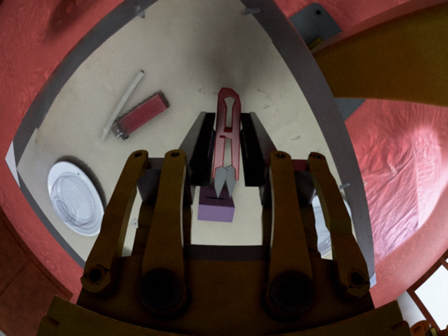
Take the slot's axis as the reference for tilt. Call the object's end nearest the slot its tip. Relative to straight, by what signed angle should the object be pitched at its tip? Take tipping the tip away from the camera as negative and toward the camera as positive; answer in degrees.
+9°
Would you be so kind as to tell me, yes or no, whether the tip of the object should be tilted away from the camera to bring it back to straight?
No
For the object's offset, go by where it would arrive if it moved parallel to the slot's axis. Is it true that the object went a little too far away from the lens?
No
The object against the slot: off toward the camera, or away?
toward the camera
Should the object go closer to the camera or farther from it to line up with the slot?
Farther
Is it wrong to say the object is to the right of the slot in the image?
No
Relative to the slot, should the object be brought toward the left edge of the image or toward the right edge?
It should be brought toward the left edge.
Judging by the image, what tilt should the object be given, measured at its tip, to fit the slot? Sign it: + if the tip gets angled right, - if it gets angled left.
-4°
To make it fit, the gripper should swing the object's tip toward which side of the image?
Left
